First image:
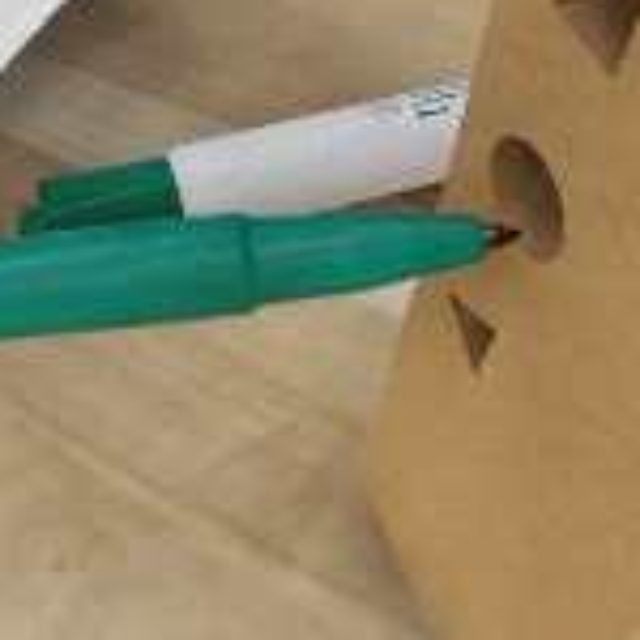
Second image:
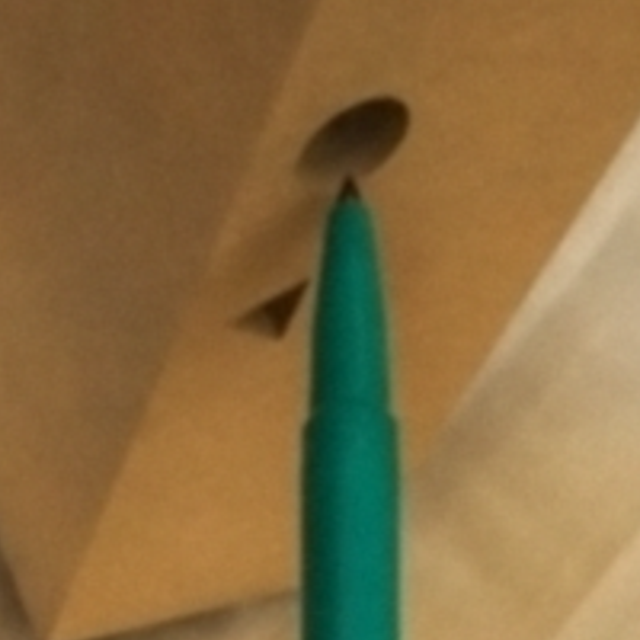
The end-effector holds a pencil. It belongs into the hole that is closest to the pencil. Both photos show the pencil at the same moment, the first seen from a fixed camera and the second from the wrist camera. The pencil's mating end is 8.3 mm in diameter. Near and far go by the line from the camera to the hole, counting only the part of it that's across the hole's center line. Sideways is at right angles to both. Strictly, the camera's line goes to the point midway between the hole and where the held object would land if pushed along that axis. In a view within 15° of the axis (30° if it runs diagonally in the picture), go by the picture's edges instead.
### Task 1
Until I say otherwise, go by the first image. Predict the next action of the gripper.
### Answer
Swing the pencil's tail end 13° down in the image and 17° toward the camera, pivoting on its leading end. Move the pencil 2.3 mm up in the image and 2.4 mm toward the camera. Then push it straight in.
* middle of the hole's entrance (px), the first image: (525, 199)
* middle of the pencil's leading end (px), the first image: (520, 234)
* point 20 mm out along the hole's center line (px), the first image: (288, 283)
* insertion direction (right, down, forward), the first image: [0.94, -0.32, 0.13]
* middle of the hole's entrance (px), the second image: (352, 146)
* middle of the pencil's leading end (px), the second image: (349, 175)
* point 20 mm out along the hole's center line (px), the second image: (444, 362)
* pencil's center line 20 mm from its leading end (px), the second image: (349, 411)
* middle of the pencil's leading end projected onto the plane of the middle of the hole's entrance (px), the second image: (348, 173)
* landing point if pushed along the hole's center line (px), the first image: (522, 233)
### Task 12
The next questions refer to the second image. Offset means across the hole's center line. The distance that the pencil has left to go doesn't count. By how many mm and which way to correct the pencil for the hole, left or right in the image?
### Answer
1.1 mm right
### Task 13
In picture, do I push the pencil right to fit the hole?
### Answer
Yes
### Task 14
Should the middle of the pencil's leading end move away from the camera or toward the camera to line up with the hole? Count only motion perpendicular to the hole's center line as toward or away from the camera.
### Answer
toward
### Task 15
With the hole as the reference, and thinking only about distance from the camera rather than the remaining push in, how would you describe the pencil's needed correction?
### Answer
Closer to the camera
